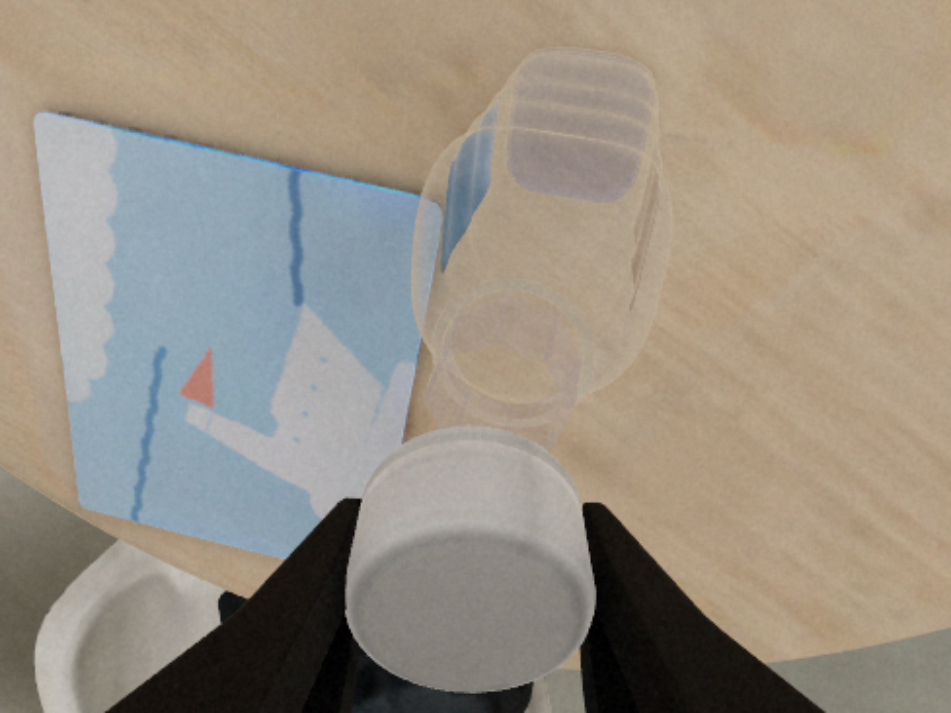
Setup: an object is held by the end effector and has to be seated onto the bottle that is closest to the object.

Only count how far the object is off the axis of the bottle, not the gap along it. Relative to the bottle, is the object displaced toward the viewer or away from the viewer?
Away from the viewer
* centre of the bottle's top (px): (497, 402)
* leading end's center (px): (471, 504)
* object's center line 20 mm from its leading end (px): (468, 610)
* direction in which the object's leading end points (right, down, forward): [0.02, -0.51, 0.86]
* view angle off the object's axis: 42°
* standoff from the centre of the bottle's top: 24.9 mm
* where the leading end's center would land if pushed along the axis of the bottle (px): (496, 412)
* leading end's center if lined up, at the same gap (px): (470, 493)
